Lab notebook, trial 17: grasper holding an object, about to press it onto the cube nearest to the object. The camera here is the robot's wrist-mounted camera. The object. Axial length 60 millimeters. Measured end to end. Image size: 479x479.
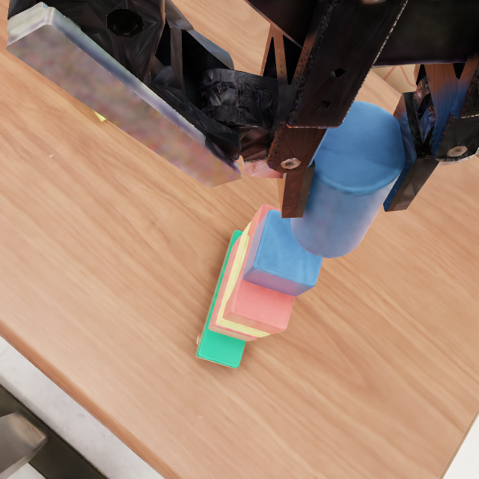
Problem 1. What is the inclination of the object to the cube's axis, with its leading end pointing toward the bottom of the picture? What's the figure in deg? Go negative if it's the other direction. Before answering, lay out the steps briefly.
Leading end at (327, 222)
50 mm back along its center line: (350, 163)
If it were straight, that would be at (385, 175)
The difference has a component of 11.3 px toward the top of the picture
At about 3.07 px/mm, that's 11.3 / 3.07 = 3.7 mm
Its rear end leans asin(3.7 / 50) = 4° that way, so its leading end points toward the bottom of the picture
So: 4
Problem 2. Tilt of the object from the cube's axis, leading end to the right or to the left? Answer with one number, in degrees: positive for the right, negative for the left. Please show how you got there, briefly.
Leading end at (327, 222)
50 mm back along its center line: (350, 163)
If it were straight, that would be at (385, 175)
The difference has a component of 32.6 px to the left
At about 3.11 px/mm, that's 32.6 / 3.11 = 10.5 mm
Its rear end leans asin(10.5 / 50) = 12° that way, so its leading end points to the right
So: 12
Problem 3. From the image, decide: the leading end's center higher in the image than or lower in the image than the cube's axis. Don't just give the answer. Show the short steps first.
Leading end at (327, 222), cube at (293, 246)
Gap along the axis ≈ 27.2 mm
Pushed straight on, it lands at (307, 240)
Its miss has a component of 7.2 px toward the top of the picture
Scale that way ≈ 2.16 px/mm
Offset = 7.2 / 2.16 = 3.3 mm
So: Higher
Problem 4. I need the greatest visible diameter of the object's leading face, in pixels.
75
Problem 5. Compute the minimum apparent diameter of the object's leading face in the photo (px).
70
